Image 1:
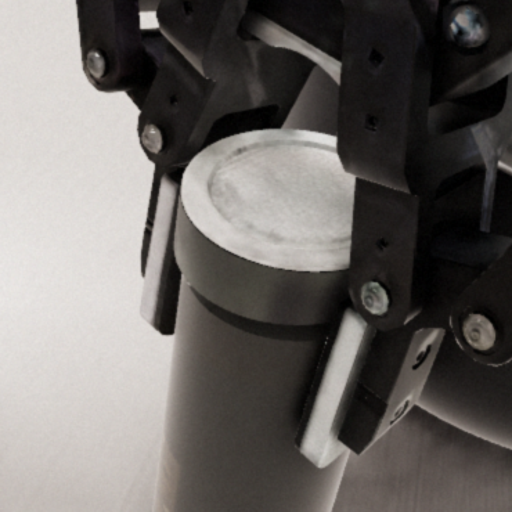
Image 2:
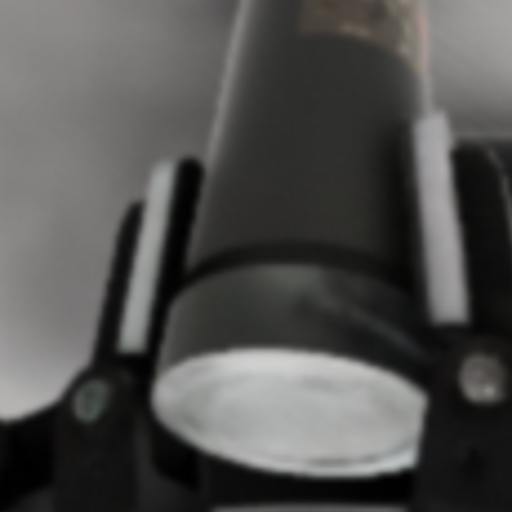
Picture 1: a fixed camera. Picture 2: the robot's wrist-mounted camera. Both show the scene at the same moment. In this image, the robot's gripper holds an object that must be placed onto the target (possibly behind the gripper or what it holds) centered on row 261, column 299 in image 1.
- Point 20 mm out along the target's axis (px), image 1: [318, 179]
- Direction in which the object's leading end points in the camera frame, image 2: [0.12, -0.73, 0.68]
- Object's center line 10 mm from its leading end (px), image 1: [303, 202]
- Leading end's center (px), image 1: [294, 243]
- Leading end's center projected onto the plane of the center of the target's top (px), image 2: [306, 307]

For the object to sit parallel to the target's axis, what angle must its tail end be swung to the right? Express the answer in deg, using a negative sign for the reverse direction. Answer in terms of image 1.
0
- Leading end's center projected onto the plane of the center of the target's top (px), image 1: [290, 263]
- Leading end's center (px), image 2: [303, 338]
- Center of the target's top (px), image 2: [306, 313]

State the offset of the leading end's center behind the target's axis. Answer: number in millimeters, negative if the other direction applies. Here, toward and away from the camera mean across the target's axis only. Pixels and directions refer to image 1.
-1

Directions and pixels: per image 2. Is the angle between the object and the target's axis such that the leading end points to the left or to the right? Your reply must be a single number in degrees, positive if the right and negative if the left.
0
